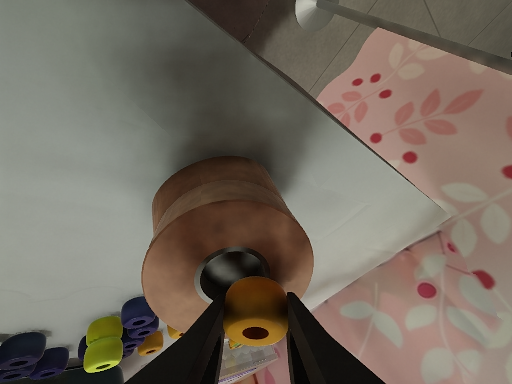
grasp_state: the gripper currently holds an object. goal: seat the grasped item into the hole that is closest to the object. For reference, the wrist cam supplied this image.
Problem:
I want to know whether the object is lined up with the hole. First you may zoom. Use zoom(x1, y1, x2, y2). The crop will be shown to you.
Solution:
zoom(170, 184, 370, 384)
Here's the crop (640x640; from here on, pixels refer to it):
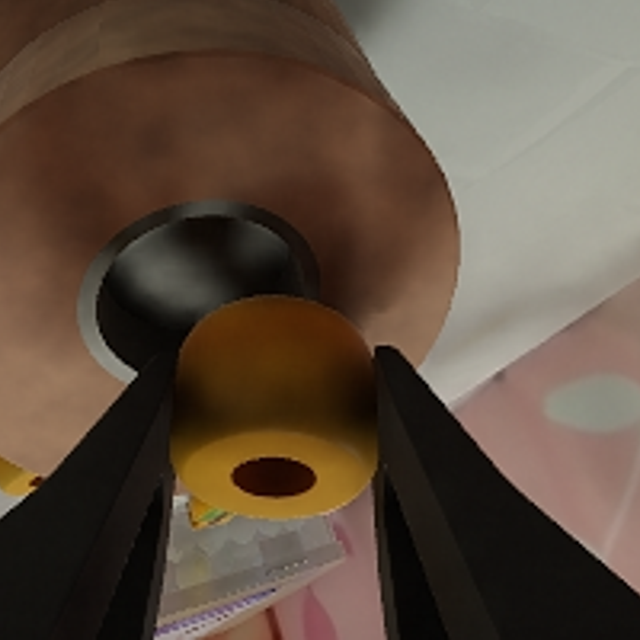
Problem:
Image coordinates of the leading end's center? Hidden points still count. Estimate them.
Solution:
(276, 343)
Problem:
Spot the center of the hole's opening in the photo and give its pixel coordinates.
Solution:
(202, 303)
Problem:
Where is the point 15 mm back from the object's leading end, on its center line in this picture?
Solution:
(274, 450)
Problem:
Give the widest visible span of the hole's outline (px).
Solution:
211 px
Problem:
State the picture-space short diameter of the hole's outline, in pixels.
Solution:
164 px
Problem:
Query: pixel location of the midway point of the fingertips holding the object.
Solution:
(274, 386)
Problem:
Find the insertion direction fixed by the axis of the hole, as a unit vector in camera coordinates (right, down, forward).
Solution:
[-0.18, -0.36, 0.92]
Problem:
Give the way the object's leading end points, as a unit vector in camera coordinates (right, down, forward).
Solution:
[0.02, -0.57, 0.82]
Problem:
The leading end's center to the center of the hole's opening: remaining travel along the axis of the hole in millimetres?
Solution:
3 mm
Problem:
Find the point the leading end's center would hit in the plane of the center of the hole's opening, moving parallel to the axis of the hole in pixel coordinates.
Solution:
(272, 326)
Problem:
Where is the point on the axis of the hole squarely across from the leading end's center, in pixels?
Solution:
(205, 319)
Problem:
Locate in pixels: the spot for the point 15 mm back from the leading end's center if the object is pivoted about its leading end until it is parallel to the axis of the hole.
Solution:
(297, 431)
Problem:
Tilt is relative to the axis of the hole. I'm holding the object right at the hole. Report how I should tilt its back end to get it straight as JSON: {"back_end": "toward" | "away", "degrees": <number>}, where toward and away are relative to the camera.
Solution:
{"back_end": "toward", "degrees": 12}
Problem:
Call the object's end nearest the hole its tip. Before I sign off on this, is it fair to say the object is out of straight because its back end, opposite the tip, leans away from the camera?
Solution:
Yes
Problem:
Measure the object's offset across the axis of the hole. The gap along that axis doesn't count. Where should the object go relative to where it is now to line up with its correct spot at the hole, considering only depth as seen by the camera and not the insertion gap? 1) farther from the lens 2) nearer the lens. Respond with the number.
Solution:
2
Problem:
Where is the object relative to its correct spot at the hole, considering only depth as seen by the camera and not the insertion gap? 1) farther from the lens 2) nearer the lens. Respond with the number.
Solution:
1
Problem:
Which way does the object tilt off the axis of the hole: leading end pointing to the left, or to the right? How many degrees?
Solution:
right, 13°
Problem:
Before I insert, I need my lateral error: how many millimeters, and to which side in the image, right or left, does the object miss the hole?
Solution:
9 mm, right
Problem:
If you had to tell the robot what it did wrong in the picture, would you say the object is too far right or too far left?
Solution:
I'd say it's too far right.
